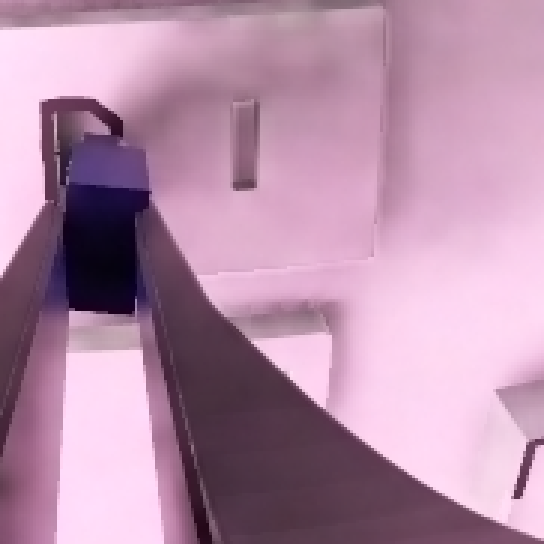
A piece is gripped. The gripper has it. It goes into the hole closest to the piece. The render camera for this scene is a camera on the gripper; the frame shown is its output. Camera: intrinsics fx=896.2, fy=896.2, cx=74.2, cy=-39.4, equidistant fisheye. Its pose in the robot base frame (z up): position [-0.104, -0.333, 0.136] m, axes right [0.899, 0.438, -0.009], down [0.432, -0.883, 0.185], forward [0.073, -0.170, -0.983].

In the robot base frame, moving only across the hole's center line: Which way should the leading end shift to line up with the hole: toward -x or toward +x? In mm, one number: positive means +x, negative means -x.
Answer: -4

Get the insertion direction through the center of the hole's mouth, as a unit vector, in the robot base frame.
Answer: [0.00, 0.00, -1.00]

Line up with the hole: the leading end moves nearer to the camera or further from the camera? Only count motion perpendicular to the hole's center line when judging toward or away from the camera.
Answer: Nearer

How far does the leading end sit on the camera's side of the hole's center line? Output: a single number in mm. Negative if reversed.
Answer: -2

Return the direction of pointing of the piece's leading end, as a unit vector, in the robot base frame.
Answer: [0.02, 0.00, -1.00]
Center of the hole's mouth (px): (83, 159)
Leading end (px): (101, 178)
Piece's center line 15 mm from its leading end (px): (101, 217)
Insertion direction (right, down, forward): [0.01, -0.18, 0.98]
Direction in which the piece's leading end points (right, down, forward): [0.03, -0.17, 0.98]
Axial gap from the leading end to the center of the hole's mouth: 4 mm
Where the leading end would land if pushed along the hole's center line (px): (101, 170)
